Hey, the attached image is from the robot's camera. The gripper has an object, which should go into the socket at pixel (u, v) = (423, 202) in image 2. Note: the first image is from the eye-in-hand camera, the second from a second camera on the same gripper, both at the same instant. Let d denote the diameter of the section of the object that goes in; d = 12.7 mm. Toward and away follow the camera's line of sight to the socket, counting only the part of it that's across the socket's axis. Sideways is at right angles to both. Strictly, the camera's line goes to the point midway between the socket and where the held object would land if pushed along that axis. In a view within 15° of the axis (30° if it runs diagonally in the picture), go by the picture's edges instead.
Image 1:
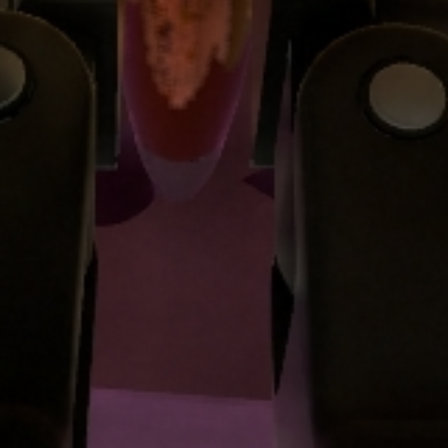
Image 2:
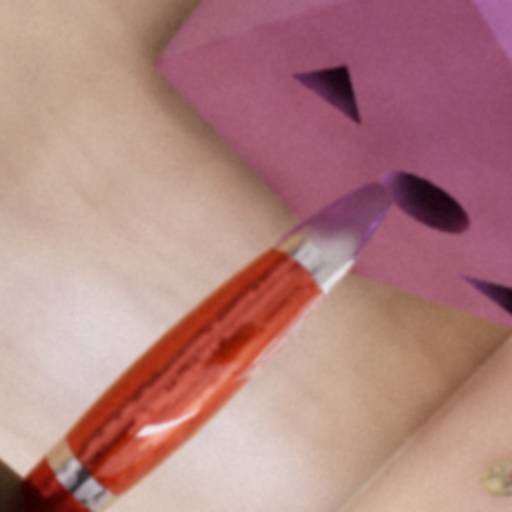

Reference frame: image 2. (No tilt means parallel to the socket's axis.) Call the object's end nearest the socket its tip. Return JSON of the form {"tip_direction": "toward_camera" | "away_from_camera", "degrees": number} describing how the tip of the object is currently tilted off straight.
{"tip_direction": "away_from_camera", "degrees": 4}
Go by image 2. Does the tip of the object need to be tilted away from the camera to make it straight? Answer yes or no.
no
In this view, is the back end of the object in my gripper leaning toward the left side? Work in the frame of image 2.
Yes
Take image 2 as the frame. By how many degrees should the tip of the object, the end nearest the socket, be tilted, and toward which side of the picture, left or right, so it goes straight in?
5° to the left
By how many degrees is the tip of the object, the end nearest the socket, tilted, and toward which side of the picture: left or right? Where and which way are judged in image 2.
5° to the right
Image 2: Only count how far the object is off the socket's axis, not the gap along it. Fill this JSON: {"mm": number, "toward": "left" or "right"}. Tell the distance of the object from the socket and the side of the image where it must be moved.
{"mm": 5.0, "toward": "right"}
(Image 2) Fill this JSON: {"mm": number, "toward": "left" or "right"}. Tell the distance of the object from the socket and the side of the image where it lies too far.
{"mm": 5.0, "toward": "left"}
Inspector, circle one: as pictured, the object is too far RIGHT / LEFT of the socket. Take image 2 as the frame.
Left
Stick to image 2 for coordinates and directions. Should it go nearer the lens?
No
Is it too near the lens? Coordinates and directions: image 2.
Yes
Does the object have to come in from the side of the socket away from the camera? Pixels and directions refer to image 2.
No
